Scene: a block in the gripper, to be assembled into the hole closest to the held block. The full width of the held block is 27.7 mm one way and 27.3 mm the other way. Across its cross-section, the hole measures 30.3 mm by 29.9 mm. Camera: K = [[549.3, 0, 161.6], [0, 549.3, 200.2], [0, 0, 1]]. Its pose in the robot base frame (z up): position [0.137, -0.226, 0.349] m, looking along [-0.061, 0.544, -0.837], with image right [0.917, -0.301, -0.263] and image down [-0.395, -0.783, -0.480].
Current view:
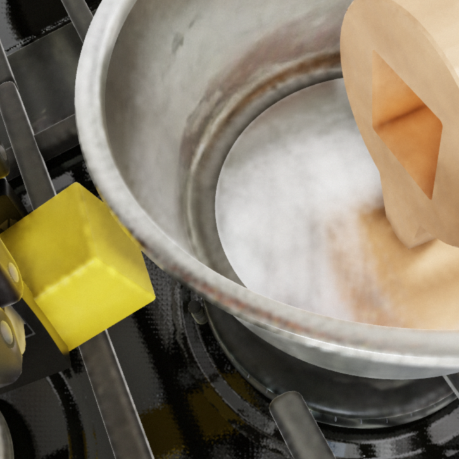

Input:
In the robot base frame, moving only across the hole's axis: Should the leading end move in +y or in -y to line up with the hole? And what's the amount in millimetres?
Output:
-y, 1.7 mm
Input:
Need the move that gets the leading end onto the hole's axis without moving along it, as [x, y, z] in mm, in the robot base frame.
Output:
[0.0, -1.7, -0.9]
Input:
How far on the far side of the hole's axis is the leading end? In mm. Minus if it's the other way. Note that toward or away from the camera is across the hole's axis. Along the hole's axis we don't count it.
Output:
0.1
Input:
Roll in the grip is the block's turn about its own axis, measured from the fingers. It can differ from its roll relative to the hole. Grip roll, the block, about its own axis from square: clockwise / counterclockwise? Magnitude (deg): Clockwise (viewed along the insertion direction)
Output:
clockwise, 2°
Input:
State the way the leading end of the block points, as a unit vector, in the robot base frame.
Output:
[0.97, 0.04, 0.24]
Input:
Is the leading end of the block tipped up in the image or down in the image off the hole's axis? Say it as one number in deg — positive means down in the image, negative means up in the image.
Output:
-9
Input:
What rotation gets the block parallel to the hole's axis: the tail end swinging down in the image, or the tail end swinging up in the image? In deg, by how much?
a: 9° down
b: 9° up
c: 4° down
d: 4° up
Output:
b
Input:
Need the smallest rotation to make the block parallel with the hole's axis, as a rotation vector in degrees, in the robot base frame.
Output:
[0, 14, -3]
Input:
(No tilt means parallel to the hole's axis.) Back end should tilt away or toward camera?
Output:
toward
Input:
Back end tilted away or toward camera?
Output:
away
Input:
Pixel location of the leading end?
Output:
[117, 239]
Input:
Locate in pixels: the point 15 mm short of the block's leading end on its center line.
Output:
[73, 268]
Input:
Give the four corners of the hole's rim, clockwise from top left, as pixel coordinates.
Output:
[372, 47], [443, 123], [431, 201], [372, 128]
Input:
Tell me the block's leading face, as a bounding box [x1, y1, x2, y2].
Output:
[76, 178, 158, 299]
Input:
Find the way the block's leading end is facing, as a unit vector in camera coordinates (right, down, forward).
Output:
[0.81, -0.53, -0.24]
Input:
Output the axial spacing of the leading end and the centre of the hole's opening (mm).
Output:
79.0 mm
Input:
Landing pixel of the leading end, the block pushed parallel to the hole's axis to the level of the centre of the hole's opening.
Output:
[399, 119]
